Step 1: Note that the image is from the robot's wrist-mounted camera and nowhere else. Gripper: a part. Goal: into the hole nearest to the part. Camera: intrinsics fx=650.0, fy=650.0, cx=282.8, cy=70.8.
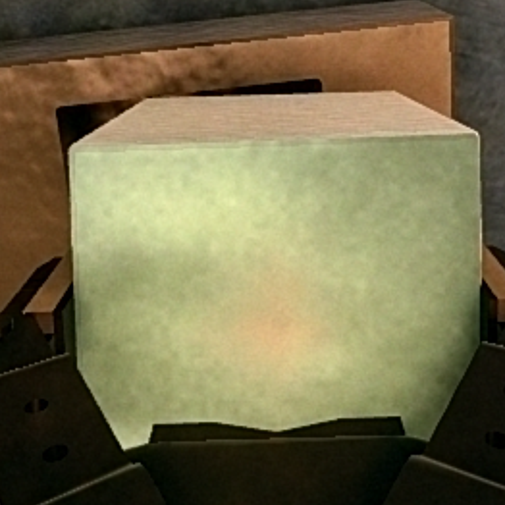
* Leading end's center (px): [273, 221]
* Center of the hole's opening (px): [204, 216]
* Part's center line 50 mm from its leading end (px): [274, 290]
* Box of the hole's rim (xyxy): [51, 77, 339, 345]
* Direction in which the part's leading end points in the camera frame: [-0.02, -0.05, 1.00]
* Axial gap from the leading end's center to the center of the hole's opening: 12.8 mm
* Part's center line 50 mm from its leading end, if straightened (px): [293, 333]
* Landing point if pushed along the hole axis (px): [269, 201]
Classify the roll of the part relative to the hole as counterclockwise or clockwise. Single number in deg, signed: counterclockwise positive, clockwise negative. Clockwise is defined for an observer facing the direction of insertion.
-4
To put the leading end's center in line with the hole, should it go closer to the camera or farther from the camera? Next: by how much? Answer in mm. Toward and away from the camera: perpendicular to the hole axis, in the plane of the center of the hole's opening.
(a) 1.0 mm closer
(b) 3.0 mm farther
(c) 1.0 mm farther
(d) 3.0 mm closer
b
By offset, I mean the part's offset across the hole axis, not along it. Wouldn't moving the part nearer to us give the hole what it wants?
No
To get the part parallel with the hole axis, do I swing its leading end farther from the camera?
No
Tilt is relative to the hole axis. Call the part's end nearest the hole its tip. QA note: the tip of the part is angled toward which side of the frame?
Right
